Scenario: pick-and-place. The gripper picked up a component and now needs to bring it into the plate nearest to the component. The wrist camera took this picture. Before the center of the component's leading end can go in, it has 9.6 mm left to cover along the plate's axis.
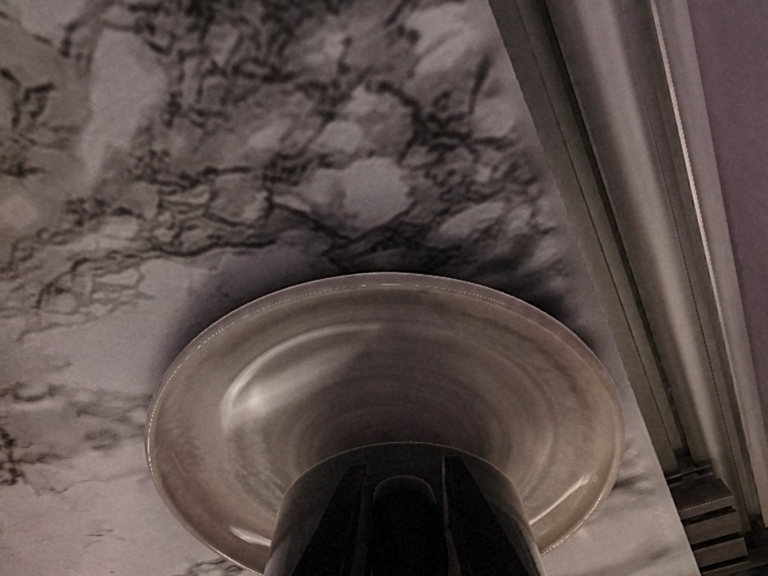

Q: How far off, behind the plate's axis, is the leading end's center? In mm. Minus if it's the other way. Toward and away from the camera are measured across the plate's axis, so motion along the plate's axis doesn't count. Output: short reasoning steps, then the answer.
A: Leading end at (399, 510), plate at (386, 482)
Gap along the axis ≈ 9.6 mm
Pushed straight in, it lands at (398, 487)
Its miss has a component of 6.0 px away from the viewer
Scale that way ≈ 1.59 px/mm
Offset = 6.0 / 1.59 = 3.8 mm
=> 3.8
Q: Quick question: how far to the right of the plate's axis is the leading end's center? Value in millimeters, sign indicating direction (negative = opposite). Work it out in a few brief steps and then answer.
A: Leading end at (399, 510), plate at (386, 482)
Gap along the axis ≈ 9.6 mm
Pushed straight in, it lands at (398, 487)
Its miss has a component of 12.1 px to the right
Scale that way ≈ 2.51 px/mm
Offset = 12.1 / 2.51 = 4.8 mm
=> 4.8
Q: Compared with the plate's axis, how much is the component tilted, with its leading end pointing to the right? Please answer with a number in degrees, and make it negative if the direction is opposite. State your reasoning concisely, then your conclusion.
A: Leading end at (399, 510)
20 mm back along its center line: (402, 567)
If it were straight, that would be at (402, 565)
The difference has a component of 0.4 px to the right
At about 2.91 px/mm, that's 0.4 / 2.91 = 0.1 mm
Its rear end leans asin(0.1 / 20) = 0° that way
=> 0
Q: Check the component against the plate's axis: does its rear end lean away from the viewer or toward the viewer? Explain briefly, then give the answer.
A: Leading end at (399, 510)
20 mm back along its center line: (402, 567)
If it were straight, that would be at (402, 565)
The difference has a component of 1.9 px away from the viewer
At about 1.57 px/mm, that's 1.9 / 1.57 = 1.2 mm
Its rear end leans asin(1.2 / 20) = 3° that way, so its leading end points toward the viewer
=> Away
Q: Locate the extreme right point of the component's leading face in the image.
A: (512, 506)
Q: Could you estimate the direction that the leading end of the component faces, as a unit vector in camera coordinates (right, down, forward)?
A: [-0.02, -0.56, 0.83]
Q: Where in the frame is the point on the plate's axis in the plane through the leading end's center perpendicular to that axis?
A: (386, 504)
